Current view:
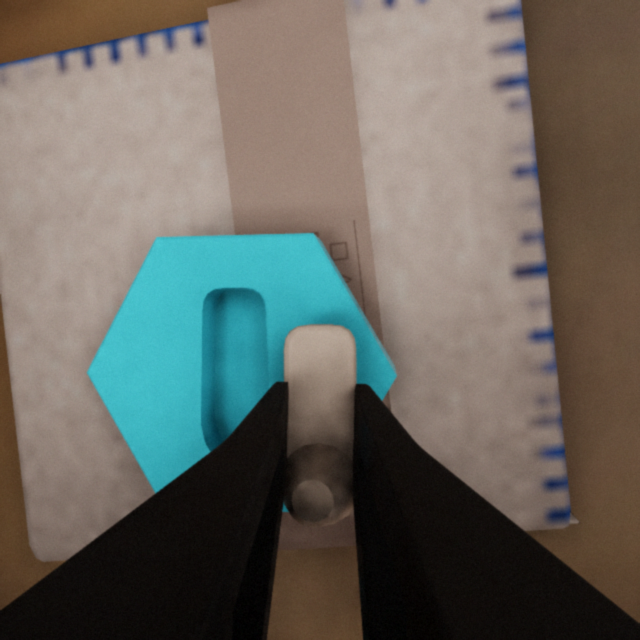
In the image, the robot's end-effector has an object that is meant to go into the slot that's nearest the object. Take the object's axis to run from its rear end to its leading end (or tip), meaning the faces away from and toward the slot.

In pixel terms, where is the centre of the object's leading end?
[322, 417]
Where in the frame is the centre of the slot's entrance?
[234, 374]
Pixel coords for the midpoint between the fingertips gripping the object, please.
[321, 403]
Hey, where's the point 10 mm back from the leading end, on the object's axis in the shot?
[317, 426]
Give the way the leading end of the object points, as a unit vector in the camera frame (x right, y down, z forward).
[0.12, 0.00, 0.99]
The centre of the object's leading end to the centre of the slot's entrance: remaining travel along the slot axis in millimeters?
9 mm
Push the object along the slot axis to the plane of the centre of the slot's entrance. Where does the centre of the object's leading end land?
[326, 409]
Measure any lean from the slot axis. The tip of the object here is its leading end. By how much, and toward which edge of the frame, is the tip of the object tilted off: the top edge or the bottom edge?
3° toward the bottom edge
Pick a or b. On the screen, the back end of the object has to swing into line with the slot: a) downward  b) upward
a
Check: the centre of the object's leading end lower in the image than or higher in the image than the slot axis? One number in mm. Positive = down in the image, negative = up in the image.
9
